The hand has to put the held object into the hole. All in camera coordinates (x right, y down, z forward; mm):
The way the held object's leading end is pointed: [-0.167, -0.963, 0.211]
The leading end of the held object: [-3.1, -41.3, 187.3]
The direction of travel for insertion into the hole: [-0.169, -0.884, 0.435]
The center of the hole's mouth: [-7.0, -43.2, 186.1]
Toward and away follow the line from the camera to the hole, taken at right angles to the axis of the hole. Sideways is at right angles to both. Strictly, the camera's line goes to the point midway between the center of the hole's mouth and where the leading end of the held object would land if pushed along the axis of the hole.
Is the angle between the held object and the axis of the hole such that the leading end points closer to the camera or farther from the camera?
closer
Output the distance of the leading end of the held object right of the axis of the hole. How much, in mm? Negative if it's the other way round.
3.4
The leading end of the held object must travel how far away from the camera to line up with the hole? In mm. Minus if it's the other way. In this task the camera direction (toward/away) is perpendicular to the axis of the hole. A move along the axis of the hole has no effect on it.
-2.3
